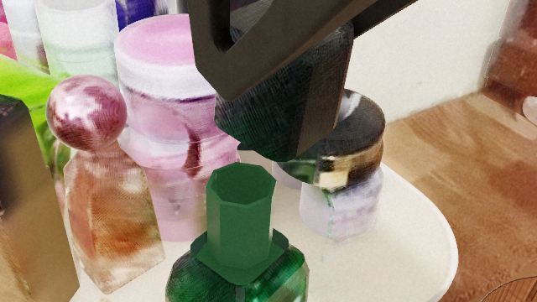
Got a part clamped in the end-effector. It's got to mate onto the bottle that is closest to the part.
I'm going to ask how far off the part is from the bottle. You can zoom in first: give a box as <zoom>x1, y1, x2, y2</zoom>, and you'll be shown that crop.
<zoom>120, 0, 400, 280</zoom>
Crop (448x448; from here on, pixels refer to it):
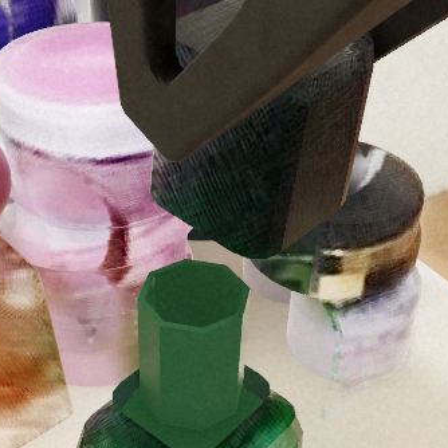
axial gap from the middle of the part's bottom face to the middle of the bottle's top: 28.7 mm
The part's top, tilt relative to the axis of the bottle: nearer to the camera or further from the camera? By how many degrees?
nearer, 3°
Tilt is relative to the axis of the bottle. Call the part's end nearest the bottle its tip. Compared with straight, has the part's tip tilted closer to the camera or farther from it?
Farther from the camera.
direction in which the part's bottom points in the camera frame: [-0.11, 0.76, 0.64]
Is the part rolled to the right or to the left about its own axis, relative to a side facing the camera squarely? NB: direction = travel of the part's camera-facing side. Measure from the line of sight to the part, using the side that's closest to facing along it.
left
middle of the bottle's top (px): (194, 293)
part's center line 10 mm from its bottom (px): (255, 148)
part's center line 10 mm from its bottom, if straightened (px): (252, 146)
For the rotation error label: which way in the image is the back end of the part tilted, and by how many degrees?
Right, 3°
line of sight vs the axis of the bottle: 49°
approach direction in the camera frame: [-0.05, 0.80, 0.60]
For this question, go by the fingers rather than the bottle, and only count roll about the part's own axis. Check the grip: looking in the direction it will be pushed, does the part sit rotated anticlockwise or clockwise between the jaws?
It sits rotated anticlockwise between the jaws.
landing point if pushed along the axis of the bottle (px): (240, 309)
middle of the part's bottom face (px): (248, 193)
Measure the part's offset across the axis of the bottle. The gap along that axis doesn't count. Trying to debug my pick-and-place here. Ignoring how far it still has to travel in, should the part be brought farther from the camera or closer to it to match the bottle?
Farther
